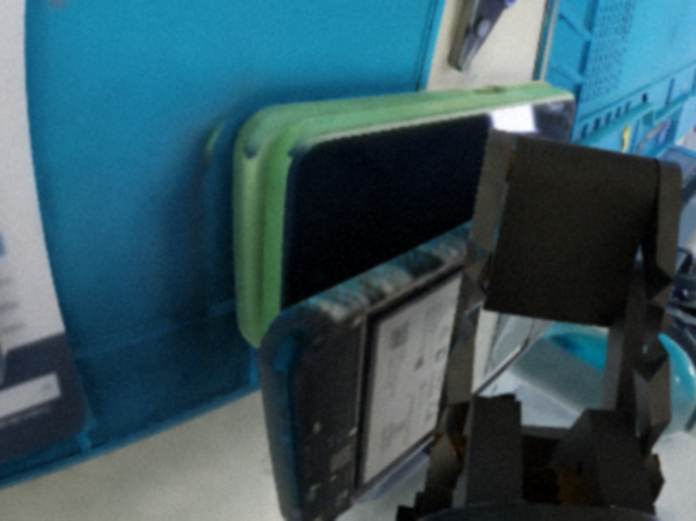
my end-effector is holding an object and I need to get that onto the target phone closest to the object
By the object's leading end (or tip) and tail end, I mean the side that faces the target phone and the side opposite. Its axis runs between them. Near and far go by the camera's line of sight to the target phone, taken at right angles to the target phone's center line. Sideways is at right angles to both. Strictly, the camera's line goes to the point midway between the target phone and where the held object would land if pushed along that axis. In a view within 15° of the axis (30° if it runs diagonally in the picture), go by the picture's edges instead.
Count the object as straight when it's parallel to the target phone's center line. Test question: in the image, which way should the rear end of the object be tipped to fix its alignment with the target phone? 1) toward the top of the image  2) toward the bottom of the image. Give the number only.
2

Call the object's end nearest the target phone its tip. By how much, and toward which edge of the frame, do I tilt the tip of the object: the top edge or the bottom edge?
2.4° toward the top edge

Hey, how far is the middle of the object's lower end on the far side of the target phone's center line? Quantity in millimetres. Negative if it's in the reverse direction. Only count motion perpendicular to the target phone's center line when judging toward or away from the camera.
-16.6

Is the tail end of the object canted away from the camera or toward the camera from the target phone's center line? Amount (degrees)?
Away, 1.2°

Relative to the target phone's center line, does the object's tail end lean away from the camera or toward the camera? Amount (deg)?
Away, 1.2°
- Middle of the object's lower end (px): [477, 304]
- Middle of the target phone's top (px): [466, 205]
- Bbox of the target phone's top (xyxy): [286, 97, 576, 362]
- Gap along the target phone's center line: 30.1 mm
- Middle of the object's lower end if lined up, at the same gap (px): [533, 238]
